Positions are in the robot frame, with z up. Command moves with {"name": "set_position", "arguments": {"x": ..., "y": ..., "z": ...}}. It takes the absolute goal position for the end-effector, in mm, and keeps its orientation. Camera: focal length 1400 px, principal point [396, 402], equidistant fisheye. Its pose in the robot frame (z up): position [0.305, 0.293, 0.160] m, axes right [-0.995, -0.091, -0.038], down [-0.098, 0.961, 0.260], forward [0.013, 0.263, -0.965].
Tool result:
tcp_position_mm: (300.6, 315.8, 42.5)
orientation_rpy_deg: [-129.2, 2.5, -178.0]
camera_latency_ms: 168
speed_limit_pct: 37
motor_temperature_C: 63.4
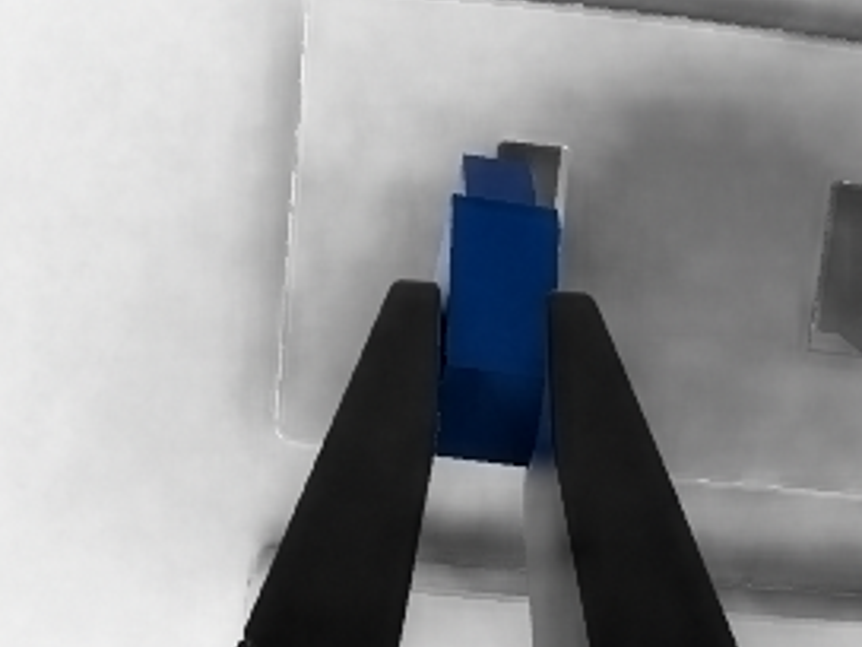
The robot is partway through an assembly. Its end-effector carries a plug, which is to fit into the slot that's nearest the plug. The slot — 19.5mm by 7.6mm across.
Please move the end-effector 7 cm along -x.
{"name": "set_position", "arguments": {"x": 230.6, "y": 315.8, "z": 42.5}}
